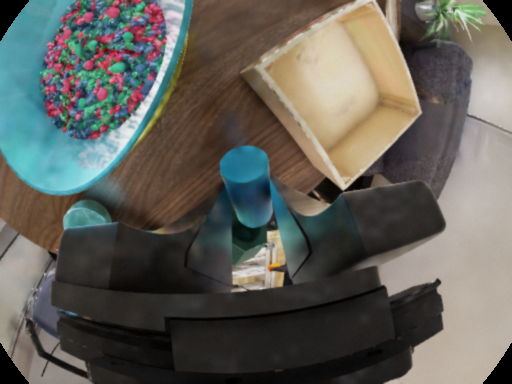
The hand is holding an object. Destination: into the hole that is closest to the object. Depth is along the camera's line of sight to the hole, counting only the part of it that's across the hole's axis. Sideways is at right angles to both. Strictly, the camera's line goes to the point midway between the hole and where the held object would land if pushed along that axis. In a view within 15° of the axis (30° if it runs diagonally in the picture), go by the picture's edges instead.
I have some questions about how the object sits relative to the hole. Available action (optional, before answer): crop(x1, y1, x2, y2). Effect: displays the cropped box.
crop(210, 140, 340, 270)
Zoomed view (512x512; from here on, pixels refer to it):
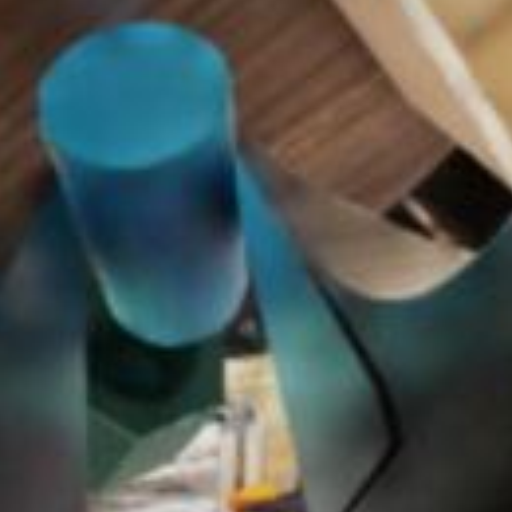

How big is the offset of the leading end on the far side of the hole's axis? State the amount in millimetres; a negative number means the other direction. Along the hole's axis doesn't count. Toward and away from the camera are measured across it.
-0.8

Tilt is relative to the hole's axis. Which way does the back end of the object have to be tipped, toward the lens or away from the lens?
Away from the lens

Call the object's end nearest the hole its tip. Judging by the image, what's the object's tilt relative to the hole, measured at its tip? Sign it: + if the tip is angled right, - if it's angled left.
19°
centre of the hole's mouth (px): [139, 343]
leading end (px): [176, 282]
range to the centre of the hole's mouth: 19.3 cm
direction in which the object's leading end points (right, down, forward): [0.10, 0.56, 0.82]
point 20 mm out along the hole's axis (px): [163, 302]
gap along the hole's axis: 29.6 mm
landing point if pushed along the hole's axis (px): [139, 346]
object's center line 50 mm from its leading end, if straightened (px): [268, 121]
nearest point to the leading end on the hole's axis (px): [176, 279]
